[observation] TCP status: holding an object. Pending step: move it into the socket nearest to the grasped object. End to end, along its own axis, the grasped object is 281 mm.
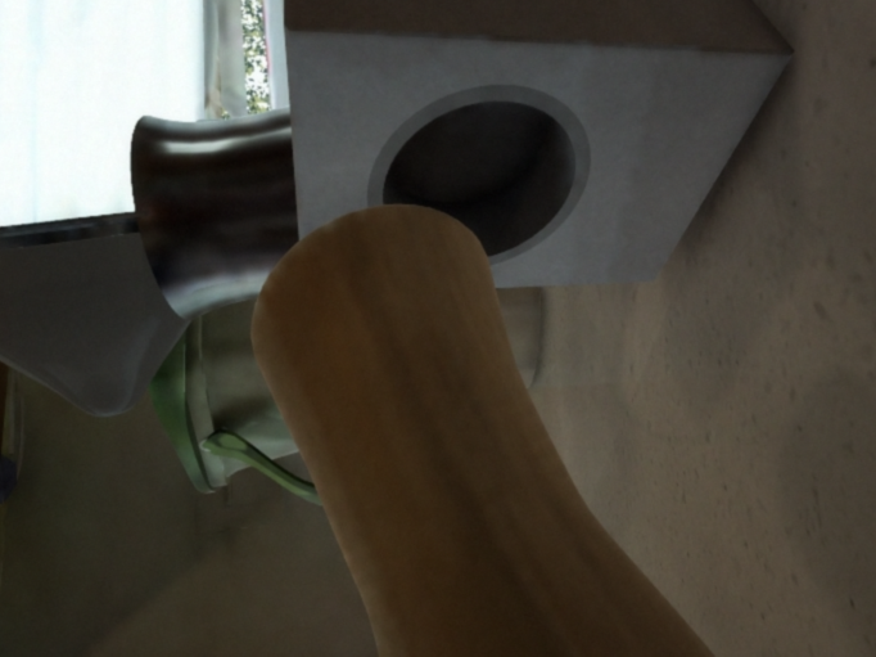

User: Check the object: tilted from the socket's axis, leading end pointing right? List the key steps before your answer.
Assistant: Leading end at (366, 290)
50 mm back along its center line: (486, 568)
If it were straight, that would be at (397, 598)
The difference has a component of 91.9 px right
At about 7.76 px/mm, that's 91.9 / 7.76 = 11.8 mm
Its rear end leans asin(11.8 / 50) = 14° that way, so its leading end points left
=> no
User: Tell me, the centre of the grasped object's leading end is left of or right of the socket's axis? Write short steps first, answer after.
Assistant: Leading end at (366, 290), socket at (479, 191)
Gap along the axis ≈ 29.5 mm
Pushed straight in, it lands at (354, 175)
Its miss has a component of 119.9 px left
Scale that way ≈ 4.78 px/mm
Offset = 119.9 / 4.78 = 25.1 mm
=> left
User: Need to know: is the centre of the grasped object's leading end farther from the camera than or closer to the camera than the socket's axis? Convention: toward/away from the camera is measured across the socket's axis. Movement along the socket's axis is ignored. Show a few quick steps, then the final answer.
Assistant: Leading end at (366, 290), socket at (479, 191)
Gap along the axis ≈ 29.5 mm
Pushed straight in, it lands at (354, 175)
Its miss has a component of 37.5 px closer to the camera
Scale that way ≈ 3.5 px/mm
Offset = 37.5 / 3.5 = 10.7 mm
=> closer
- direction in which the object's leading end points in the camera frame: [-0.40, -0.72, 0.56]
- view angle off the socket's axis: 46°
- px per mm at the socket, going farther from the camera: 3.3
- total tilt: 14°
